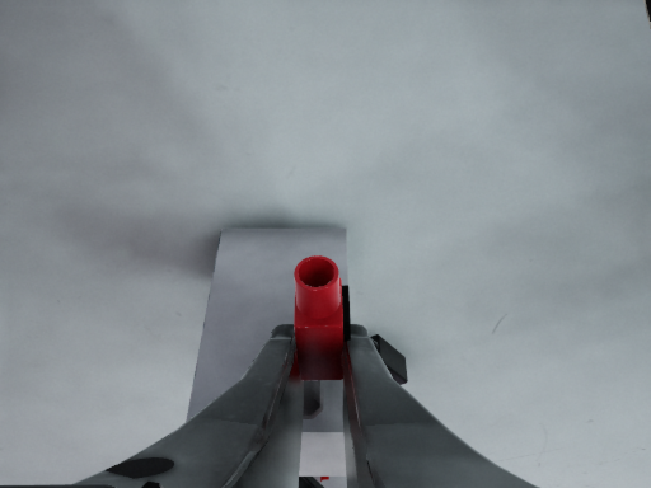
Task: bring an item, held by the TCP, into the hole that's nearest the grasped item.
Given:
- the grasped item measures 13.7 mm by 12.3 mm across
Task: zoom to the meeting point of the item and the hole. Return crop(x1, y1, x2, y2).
crop(220, 248, 460, 488)
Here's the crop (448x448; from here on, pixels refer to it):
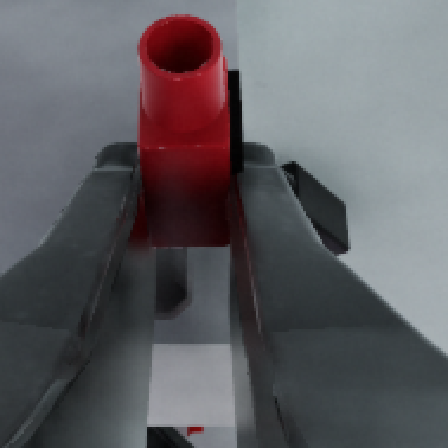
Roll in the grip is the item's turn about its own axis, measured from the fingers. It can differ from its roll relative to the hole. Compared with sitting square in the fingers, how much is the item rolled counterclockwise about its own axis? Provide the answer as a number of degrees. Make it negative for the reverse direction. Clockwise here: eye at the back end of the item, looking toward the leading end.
1
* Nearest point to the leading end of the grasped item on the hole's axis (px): (132,192)
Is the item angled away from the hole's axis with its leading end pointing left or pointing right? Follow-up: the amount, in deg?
Right, 1°
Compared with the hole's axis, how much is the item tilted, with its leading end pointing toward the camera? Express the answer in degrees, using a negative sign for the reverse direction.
-1
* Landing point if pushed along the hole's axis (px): (197,272)
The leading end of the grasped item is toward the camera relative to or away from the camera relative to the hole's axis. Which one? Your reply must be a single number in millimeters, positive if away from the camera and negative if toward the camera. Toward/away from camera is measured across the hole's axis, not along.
-1.9
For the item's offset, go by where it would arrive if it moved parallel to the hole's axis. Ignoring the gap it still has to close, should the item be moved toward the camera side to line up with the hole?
No
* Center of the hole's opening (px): (140,264)
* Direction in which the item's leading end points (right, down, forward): [0.03, 0.66, 0.75]
